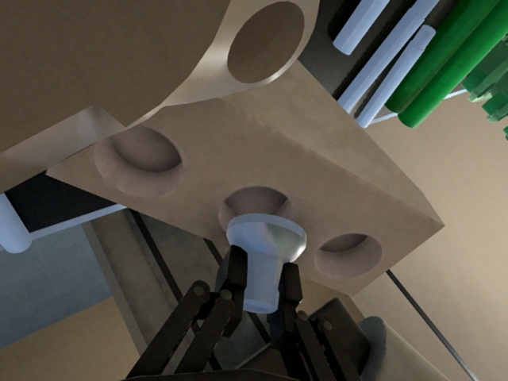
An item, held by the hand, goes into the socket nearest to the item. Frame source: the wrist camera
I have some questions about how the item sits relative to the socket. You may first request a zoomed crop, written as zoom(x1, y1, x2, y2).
zoom(170, 140, 400, 370)
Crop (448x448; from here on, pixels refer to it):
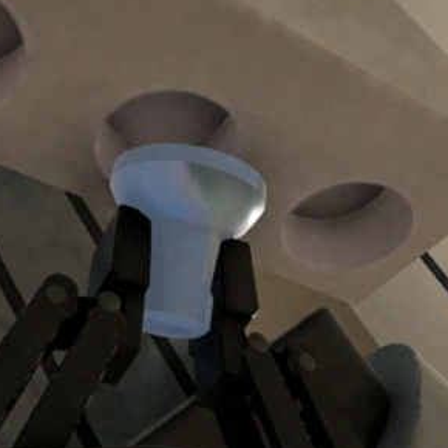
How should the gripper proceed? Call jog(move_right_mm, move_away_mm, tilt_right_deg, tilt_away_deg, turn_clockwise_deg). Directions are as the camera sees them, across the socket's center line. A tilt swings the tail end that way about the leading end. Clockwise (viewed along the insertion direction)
jog(-4.5, -0.1, 12, -19, 0)
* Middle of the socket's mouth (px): (168, 149)
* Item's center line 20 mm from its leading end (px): (175, 266)
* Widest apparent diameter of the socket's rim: 147 px
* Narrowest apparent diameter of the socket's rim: 110 px
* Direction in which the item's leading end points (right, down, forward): [0.16, -0.83, 0.53]
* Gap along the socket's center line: 11.3 mm
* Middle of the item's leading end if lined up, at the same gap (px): (169, 182)
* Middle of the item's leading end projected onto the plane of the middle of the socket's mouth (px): (186, 148)
